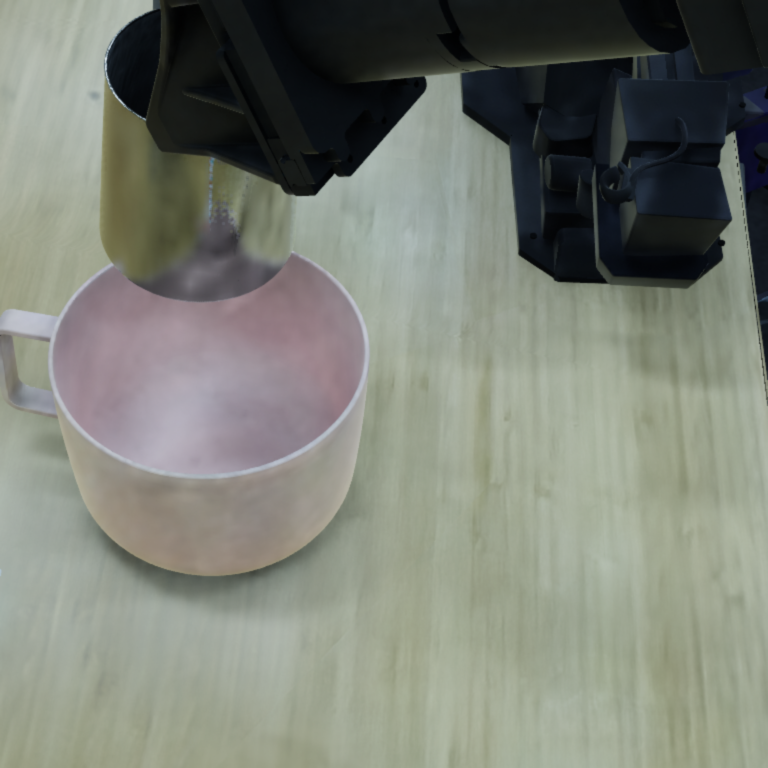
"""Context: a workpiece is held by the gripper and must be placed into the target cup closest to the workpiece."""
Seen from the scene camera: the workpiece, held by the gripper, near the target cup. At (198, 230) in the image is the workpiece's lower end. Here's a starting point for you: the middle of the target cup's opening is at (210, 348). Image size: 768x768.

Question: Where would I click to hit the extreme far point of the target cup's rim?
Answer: (204, 237)
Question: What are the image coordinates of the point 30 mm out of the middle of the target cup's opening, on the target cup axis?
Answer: (207, 296)
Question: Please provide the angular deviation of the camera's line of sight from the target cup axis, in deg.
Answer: 41.1
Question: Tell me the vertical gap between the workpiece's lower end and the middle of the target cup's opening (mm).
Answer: 31
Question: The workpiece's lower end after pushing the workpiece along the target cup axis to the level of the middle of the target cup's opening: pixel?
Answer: (201, 284)
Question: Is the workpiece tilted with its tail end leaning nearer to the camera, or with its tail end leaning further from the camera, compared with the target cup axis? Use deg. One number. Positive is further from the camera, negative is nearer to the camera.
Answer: -3.1
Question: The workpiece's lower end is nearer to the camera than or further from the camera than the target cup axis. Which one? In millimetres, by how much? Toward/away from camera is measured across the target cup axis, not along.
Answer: 35 mm further
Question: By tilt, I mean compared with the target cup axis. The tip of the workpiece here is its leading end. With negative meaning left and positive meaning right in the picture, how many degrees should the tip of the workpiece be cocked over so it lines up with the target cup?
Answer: 3.4°
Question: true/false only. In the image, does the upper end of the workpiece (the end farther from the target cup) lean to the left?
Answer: false
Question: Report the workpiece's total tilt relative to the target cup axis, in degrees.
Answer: 4.6
